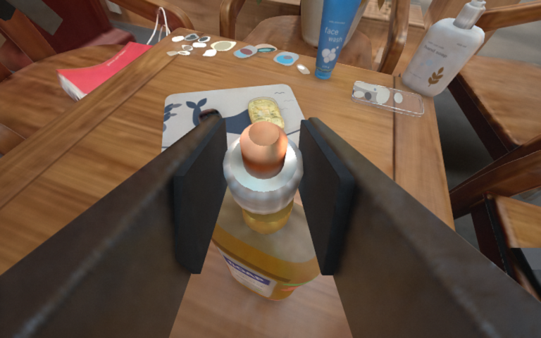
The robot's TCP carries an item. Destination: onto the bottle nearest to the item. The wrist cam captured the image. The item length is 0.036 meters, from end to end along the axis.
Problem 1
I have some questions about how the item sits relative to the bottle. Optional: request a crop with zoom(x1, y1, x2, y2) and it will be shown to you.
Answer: zoom(160, 100, 330, 270)
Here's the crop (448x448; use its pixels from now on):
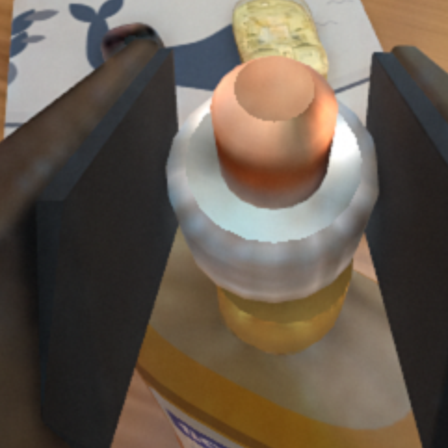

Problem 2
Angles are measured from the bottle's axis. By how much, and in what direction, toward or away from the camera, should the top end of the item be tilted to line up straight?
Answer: 8° away from the camera

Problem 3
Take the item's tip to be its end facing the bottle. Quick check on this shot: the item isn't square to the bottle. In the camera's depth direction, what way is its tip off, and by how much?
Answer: Away from the camera, 8°
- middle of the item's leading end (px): (273, 213)
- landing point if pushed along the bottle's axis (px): (272, 234)
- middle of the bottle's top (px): (283, 255)
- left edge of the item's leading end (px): (183, 208)
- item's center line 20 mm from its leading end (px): (273, 156)

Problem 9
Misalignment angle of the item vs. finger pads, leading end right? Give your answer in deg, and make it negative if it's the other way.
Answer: 0
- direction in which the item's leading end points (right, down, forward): [-0.03, 0.45, 0.89]

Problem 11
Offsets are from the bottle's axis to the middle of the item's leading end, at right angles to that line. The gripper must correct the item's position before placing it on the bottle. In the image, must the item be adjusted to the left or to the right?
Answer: To the right

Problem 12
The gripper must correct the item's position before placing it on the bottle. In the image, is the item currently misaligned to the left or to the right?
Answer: To the left

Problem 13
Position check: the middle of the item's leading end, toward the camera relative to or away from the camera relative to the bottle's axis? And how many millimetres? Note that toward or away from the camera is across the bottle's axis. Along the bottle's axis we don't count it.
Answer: away, 4.3 mm

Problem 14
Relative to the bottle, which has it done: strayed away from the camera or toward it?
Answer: away
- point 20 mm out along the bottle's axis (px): (288, 194)
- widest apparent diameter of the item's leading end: 180 px
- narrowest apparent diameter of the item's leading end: 164 px
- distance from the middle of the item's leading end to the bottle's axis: 4.8 mm
